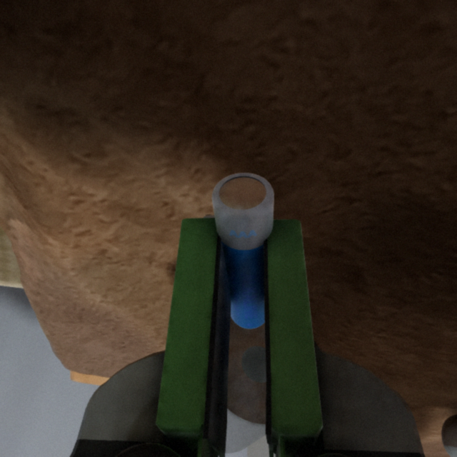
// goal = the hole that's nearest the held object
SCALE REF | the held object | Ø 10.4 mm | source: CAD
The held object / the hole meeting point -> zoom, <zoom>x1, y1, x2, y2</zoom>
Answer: <zoom>160, 187, 430, 457</zoom>
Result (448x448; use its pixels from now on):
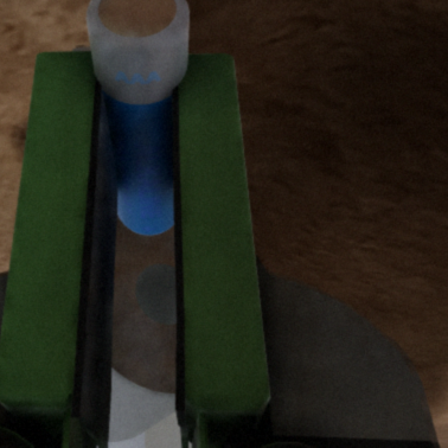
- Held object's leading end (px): (149, 208)
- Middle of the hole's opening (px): (164, 293)
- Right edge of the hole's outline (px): (193, 295)
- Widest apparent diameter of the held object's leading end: 65 px
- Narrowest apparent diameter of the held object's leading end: 59 px
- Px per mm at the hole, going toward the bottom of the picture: 5.5
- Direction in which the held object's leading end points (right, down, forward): [0.07, 0.63, 0.77]
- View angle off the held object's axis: 26°
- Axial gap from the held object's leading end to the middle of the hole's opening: 22.7 mm
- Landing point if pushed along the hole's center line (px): (115, 264)
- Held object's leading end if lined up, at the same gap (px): (208, 241)
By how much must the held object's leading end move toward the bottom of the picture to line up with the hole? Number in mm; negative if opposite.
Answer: 4.5
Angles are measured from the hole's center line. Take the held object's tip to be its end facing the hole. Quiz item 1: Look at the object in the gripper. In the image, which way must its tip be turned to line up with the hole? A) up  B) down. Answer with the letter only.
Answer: B
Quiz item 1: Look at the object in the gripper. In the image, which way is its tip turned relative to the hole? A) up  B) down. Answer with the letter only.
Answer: A
